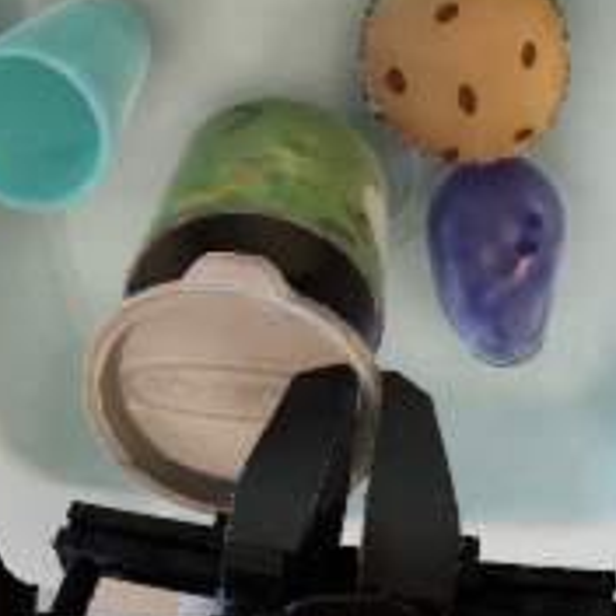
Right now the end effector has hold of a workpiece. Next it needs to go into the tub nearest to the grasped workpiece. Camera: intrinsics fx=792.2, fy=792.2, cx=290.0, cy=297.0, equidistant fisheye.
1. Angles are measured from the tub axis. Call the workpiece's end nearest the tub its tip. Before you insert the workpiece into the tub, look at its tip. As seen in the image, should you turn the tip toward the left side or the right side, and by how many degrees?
The left side, 3 degrees
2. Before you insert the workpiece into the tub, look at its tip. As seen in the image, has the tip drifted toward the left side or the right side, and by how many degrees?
The right side, 3 degrees
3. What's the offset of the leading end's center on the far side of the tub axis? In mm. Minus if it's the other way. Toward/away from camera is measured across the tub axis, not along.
0.2
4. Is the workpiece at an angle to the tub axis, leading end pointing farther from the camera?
Yes
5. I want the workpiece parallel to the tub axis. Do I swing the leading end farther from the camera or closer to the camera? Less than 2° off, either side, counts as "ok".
Closer
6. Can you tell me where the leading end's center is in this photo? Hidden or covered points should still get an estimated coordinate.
[238, 386]
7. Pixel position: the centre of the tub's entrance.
[251, 318]
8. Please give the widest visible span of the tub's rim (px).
248
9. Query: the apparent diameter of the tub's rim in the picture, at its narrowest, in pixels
186
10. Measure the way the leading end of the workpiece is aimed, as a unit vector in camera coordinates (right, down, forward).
[0.14, -0.50, 0.86]
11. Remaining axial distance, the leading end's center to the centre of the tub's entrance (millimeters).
22.1 mm
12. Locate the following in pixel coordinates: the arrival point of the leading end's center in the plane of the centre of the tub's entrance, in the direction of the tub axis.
[254, 319]
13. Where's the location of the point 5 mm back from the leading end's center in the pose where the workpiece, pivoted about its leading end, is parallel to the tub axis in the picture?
[235, 403]
